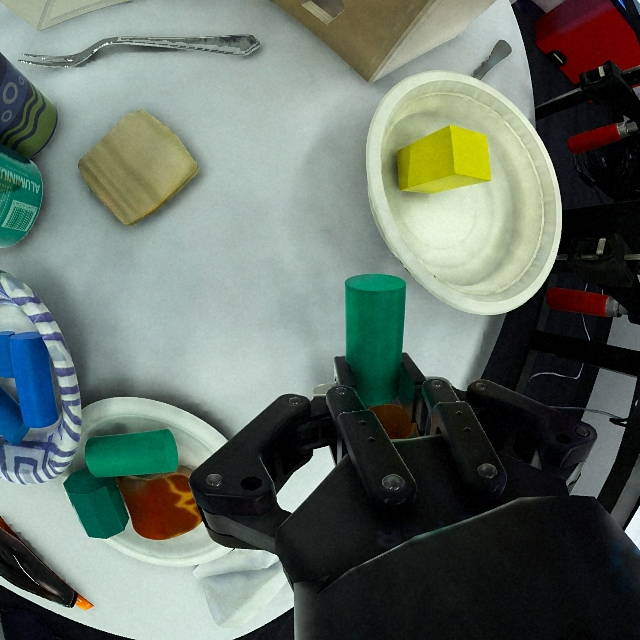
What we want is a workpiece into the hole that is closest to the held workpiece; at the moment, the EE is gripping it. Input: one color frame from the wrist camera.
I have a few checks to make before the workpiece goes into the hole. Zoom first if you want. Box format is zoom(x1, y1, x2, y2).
zoom(290, 230, 520, 460)
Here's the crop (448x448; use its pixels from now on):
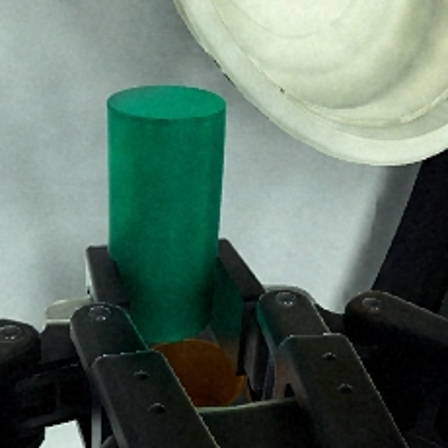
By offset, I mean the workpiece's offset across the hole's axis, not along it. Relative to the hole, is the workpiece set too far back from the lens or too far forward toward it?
Too far back from the lens, 7.1 mm.
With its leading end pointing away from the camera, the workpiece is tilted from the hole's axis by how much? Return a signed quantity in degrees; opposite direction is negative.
-1
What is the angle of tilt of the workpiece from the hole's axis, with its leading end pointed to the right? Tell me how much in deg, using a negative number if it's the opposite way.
1
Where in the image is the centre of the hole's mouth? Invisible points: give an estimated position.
(190, 373)
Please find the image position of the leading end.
(160, 312)
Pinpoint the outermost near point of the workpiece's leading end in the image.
(156, 343)
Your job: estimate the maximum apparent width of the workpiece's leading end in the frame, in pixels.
103
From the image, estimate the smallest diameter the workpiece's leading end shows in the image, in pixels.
59
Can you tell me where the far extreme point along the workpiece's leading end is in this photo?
(163, 284)
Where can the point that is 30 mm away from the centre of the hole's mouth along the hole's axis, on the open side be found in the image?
(199, 283)
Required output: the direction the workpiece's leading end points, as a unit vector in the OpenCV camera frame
[0.04, 0.92, 0.39]
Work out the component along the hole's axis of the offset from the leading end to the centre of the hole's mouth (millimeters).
15.3
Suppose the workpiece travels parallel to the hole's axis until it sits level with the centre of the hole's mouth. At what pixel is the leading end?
(157, 354)
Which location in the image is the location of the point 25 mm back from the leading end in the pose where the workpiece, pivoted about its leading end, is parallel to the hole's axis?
(164, 232)
